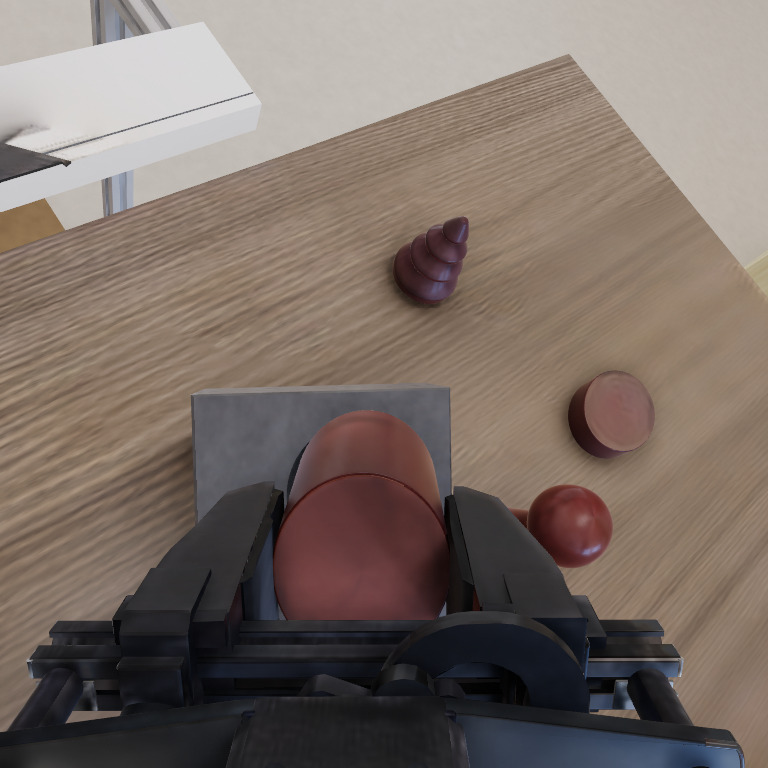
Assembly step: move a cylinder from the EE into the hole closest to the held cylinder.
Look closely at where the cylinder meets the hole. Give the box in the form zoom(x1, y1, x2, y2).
zoom(200, 240, 580, 620)
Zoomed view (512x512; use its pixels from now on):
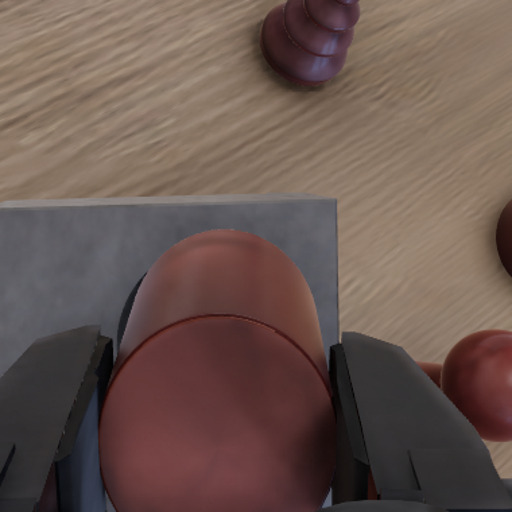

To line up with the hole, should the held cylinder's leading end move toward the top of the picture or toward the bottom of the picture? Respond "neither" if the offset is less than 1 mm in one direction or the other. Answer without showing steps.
down

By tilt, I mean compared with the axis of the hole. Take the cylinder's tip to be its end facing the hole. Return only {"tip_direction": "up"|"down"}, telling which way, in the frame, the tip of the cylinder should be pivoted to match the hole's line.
{"tip_direction": "down"}

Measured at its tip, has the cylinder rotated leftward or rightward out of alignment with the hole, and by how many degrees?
Rightward, 7°

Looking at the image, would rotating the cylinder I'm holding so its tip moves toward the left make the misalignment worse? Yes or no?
No

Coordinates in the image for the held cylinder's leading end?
(224, 333)

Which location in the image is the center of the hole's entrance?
(199, 344)

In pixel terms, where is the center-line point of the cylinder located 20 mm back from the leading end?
(223, 382)

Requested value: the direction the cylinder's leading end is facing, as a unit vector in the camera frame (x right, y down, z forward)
[-0.02, -0.26, 0.97]

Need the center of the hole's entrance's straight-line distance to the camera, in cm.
20.3 cm

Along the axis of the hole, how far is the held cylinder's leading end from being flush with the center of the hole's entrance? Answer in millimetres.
Unclear from nearly end-on: roughly 15 to 36 mm. A look from the side would help.

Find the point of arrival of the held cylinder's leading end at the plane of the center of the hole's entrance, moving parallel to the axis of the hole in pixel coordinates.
(207, 306)
